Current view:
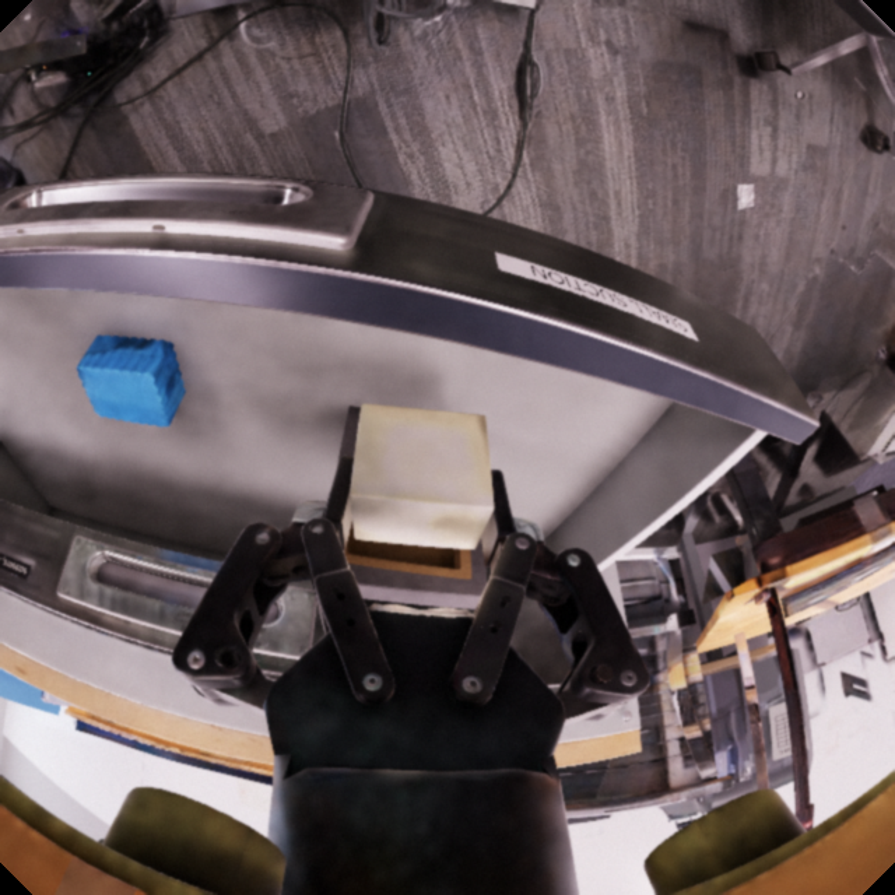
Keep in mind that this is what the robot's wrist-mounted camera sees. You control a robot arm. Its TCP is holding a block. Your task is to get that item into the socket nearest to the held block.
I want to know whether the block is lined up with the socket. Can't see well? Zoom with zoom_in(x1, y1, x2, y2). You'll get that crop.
zoom_in(270, 400, 500, 630)
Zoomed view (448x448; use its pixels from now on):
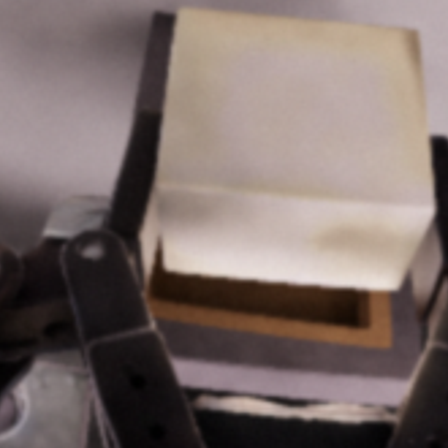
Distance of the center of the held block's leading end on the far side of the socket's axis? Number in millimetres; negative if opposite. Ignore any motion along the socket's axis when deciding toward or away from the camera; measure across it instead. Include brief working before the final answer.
Leading end at (283, 196), socket at (265, 231)
Gap along the axis ≈ 23.1 mm
Pushed straight in, it lands at (265, 240)
Its miss has a component of 7.7 px closer to the camera
Scale that way ≈ 3.29 px/mm
Offset = 7.7 / 3.29 = 2.3 mm
So: -2.3
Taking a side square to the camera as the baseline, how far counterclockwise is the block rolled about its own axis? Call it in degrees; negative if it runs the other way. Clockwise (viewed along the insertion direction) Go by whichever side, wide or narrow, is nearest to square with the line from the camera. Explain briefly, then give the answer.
Across its leading end, its midline runs from (170, 186) to (395, 204)
Square to the camera, that would run from (173, 175) to (394, 216)
So it's rolled about 7° counterclockwise
So: 7
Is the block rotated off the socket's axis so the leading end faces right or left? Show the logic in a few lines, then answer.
Leading end at (283, 196)
30 mm back along its center line: (296, 128)
If it were straight, that would be at (313, 124)
The difference has a component of 14.6 px left
At about 4.81 px/mm, that's 14.6 / 4.81 = 3.0 mm
Its tail end leans asin(3.0 / 30) = 6° that way, so its leading end points right
So: right
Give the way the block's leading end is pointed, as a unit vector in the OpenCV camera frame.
[-0.15, 0.58, 0.80]
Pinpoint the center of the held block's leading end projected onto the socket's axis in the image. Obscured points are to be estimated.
(283, 187)
